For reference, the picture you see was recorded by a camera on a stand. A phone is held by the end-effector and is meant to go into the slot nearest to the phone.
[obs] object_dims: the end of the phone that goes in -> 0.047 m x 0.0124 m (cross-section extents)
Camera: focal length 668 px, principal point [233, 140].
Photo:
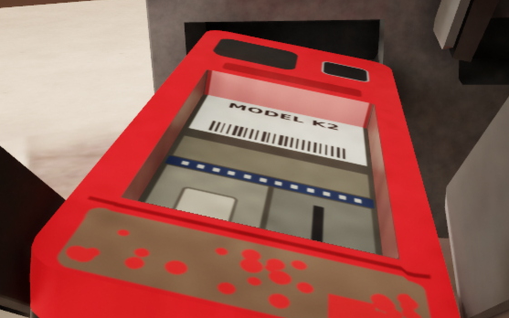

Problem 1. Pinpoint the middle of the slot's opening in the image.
[282, 53]
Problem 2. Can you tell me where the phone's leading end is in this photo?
[294, 69]
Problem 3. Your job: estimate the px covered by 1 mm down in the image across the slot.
3.8
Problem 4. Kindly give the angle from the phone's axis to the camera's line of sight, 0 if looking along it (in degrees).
16
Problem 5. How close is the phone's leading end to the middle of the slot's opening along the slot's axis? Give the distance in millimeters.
Can't tell exactly from nearly end-on: probably 0 to 9 mm. A look from the side would settle it.
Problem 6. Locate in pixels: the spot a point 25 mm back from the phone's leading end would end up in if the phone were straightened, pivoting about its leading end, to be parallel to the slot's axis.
[285, 97]
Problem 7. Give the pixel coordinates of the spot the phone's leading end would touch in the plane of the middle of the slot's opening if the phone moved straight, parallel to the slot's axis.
[294, 67]
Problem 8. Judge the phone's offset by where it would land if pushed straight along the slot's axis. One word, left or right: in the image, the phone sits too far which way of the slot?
right
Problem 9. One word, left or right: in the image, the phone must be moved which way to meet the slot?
left
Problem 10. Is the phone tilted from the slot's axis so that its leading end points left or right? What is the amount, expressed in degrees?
1 deg left
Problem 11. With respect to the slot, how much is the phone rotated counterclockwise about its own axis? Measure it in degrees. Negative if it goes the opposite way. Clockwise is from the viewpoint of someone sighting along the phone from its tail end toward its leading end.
-12
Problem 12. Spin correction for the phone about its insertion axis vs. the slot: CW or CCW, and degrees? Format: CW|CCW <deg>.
CCW 12
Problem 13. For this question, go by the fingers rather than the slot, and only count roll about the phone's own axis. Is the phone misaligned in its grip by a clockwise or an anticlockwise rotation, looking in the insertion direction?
Clockwise
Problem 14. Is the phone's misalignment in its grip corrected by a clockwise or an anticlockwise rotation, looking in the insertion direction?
Anticlockwise
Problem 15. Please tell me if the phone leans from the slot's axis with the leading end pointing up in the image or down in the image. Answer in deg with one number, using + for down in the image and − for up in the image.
0
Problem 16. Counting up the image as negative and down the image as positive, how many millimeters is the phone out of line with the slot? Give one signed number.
+4 mm
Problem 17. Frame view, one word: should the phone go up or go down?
up
